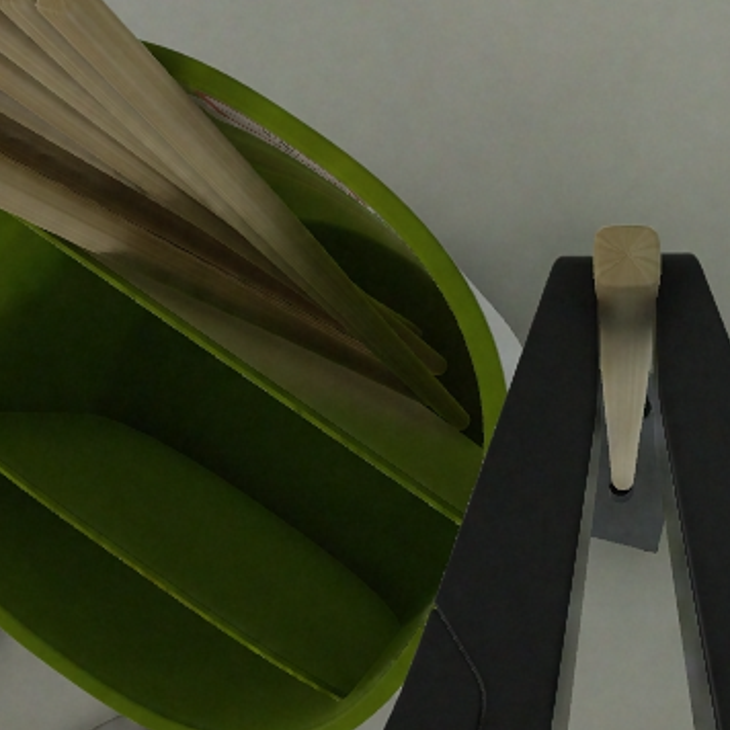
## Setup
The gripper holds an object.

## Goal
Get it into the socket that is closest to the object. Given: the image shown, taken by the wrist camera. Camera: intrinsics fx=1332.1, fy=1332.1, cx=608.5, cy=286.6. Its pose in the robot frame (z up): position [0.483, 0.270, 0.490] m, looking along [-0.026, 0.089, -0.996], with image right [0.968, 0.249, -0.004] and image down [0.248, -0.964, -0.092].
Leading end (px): [622, 479]
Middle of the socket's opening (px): [620, 490]
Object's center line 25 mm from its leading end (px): [623, 468]
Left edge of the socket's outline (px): [608, 490]
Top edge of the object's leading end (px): [622, 468]
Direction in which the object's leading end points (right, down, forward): [0.01, 0.24, 0.97]
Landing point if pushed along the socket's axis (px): [622, 478]
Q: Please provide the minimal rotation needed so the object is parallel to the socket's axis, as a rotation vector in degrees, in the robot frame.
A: [8, 2, 0]
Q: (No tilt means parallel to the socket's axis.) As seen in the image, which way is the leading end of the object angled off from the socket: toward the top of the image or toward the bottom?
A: bottom
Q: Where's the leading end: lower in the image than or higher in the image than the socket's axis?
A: Higher
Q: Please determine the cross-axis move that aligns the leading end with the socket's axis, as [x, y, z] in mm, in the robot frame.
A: [0.3, -2.8, 0.0]
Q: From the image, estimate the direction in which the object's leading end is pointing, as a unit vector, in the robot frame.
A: [0.04, -0.14, -0.99]
